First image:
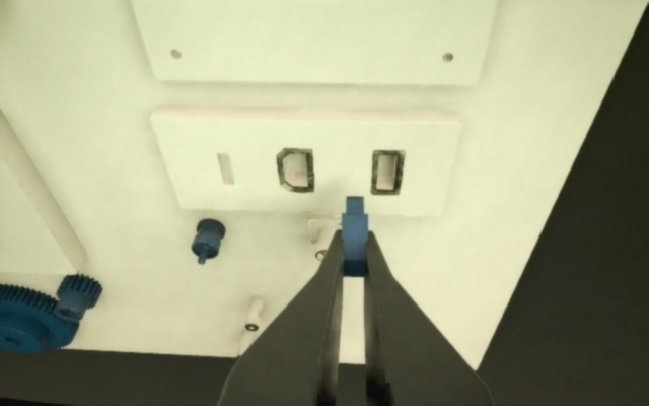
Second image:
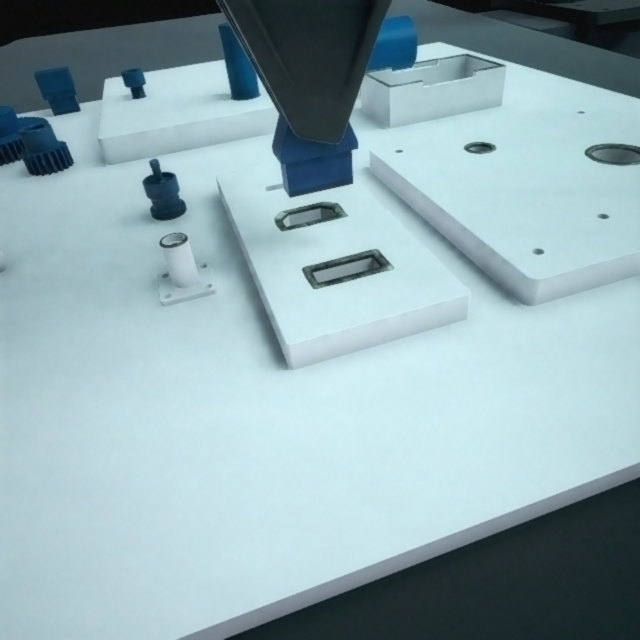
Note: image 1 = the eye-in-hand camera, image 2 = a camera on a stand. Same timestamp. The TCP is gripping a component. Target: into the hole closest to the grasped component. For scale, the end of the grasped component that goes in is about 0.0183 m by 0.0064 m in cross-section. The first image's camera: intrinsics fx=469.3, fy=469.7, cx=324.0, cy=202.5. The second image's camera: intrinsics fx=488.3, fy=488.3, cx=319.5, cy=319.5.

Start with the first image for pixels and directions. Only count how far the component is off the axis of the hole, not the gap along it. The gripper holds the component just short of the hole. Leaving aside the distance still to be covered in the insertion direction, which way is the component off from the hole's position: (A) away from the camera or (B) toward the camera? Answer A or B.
A

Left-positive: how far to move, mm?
-13 mm

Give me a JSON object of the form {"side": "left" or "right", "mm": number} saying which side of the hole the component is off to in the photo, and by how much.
{"side": "left", "mm": 13}

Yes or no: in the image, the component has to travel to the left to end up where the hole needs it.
No
